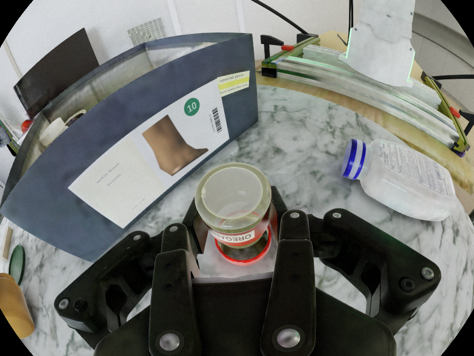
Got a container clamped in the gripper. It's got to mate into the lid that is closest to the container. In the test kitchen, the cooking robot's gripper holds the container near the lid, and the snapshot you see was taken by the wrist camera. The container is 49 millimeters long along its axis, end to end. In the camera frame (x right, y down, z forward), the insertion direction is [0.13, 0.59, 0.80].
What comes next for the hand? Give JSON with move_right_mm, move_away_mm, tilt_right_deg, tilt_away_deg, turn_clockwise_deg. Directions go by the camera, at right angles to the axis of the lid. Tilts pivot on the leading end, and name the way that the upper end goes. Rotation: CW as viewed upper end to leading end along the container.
{"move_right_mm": -0.2, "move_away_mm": -9.1, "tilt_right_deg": -1, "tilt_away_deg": 0, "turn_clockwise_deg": 0}

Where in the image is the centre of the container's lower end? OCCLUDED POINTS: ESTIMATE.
(239, 223)

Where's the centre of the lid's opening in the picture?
(242, 234)

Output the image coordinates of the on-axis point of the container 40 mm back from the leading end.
(233, 198)

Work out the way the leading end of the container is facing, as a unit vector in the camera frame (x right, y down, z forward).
[0.10, 0.59, 0.80]

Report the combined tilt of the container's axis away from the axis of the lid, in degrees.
1°
